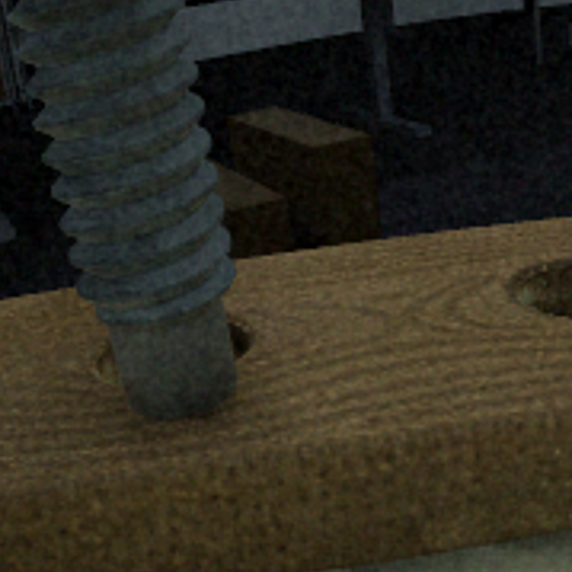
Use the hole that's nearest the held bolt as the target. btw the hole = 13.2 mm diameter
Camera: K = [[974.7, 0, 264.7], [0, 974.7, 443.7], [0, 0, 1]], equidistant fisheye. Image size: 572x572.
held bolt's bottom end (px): (183, 393)
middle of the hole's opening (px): (171, 346)
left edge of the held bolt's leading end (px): (128, 406)
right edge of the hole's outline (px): (248, 331)
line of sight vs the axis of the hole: 66°

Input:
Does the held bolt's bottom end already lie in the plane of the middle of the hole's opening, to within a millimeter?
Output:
yes
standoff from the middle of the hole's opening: 0 mm
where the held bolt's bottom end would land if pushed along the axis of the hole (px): (184, 397)
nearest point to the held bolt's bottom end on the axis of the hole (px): (170, 342)

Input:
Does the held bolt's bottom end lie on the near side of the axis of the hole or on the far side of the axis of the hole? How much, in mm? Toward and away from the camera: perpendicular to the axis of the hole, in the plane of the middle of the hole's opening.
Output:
10 mm to the near side

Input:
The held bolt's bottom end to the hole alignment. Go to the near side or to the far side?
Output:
far side
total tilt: 3°
